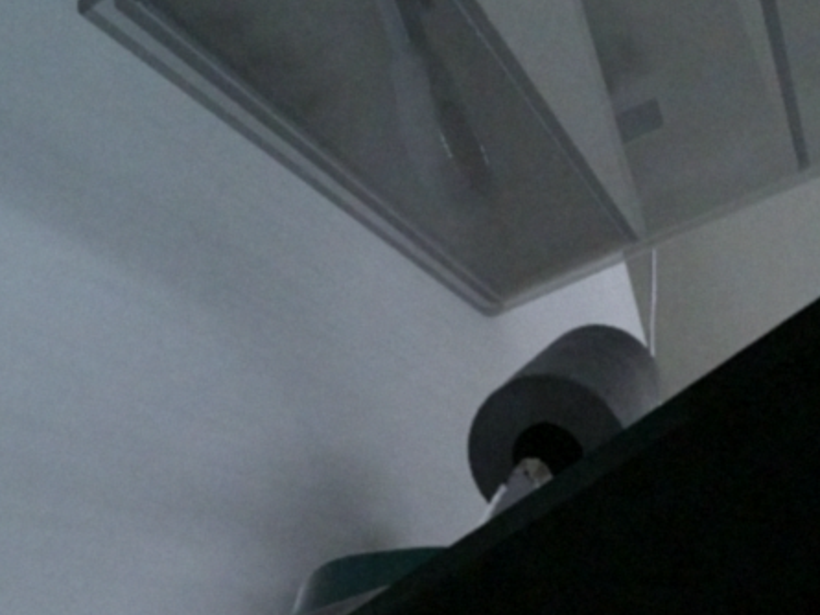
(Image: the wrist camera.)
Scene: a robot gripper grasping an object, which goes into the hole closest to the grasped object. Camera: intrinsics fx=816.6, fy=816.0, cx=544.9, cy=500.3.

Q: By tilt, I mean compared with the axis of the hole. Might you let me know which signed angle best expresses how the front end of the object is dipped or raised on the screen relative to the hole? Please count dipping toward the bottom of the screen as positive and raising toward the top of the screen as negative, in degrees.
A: -9°
